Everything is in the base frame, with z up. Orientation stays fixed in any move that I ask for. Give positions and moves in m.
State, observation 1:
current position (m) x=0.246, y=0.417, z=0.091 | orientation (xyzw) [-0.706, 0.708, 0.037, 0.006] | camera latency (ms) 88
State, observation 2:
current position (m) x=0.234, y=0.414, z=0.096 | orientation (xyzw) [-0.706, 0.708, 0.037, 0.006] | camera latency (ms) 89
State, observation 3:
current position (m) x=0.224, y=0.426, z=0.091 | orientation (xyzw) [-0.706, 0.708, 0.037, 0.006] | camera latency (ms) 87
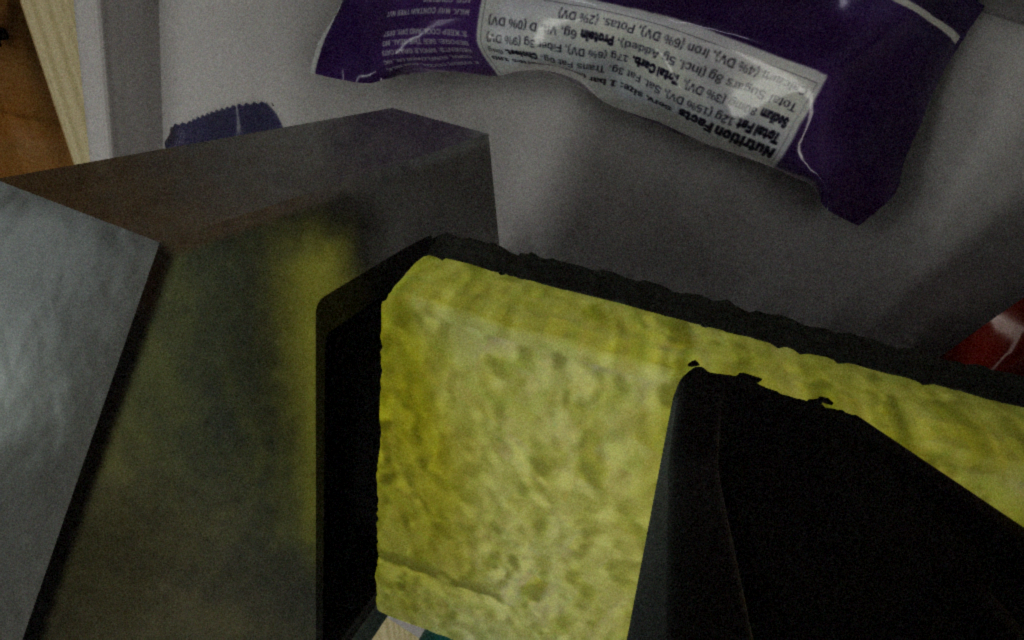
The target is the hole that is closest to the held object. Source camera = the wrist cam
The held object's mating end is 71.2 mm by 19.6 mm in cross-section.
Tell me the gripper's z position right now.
0.091 m

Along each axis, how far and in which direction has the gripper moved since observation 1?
x=-0.022, y=0.009, z=0.000

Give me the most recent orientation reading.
[-0.706, 0.708, 0.037, 0.006]
